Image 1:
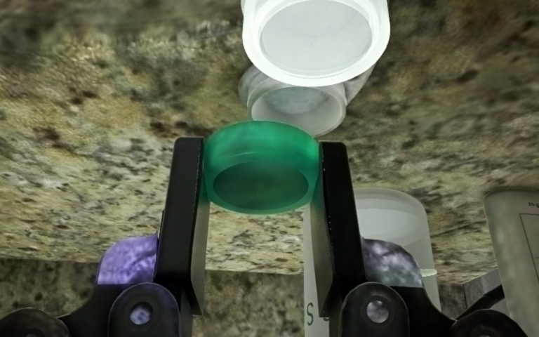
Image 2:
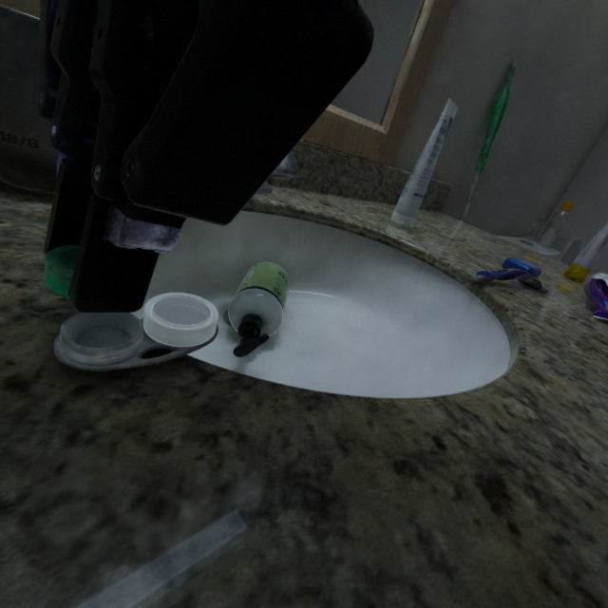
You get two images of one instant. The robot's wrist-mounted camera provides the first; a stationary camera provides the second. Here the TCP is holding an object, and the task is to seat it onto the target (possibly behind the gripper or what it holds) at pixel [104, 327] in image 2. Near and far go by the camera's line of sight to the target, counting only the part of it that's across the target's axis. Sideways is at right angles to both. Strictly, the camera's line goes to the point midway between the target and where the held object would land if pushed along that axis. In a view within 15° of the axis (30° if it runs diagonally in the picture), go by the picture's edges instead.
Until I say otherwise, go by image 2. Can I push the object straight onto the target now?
No. Swing the object's rear end 6° to the left, pivoting on its leading end. Move the object 2.3 mm to the right and 9.0 mm nearer to the camera. Then slide it straight on.
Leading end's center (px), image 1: (261, 157)
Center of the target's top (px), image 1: (296, 114)
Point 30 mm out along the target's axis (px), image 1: (297, 218)
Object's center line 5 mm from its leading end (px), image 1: (260, 173)
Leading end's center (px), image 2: (96, 283)
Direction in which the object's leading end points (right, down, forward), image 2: [-0.36, 0.84, 0.39]
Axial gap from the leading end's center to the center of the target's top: 13.7 mm
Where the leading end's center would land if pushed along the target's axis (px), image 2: (96, 314)
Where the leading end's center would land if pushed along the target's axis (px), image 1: (262, 112)
